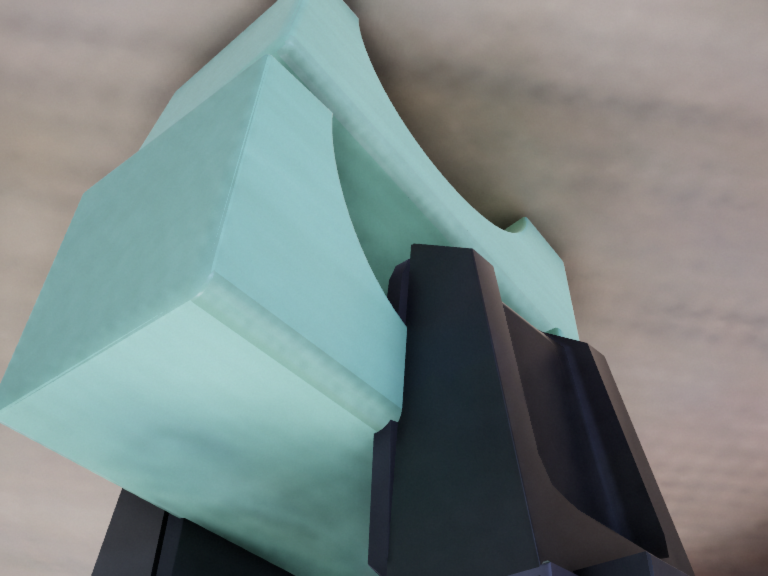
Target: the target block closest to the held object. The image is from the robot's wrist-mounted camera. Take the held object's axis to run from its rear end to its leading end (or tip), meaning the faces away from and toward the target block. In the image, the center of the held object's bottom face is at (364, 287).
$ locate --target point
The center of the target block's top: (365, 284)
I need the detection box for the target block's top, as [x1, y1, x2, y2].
[114, 36, 589, 467]
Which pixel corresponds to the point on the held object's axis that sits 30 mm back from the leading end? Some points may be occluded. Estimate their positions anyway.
(337, 513)
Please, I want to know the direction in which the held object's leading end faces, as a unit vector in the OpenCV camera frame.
[0.07, -0.74, 0.67]
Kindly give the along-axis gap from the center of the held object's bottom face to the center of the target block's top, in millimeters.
8.1 mm
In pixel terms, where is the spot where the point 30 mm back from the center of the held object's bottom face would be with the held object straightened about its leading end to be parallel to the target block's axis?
(344, 466)
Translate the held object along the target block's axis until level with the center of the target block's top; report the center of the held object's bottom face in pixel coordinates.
(368, 252)
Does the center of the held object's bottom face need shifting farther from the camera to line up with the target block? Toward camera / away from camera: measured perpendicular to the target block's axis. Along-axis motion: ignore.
Yes
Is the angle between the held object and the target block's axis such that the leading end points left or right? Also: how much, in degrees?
0°
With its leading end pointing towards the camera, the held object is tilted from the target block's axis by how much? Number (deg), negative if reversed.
14
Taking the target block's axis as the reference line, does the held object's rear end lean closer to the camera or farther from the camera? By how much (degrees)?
Farther, 14°
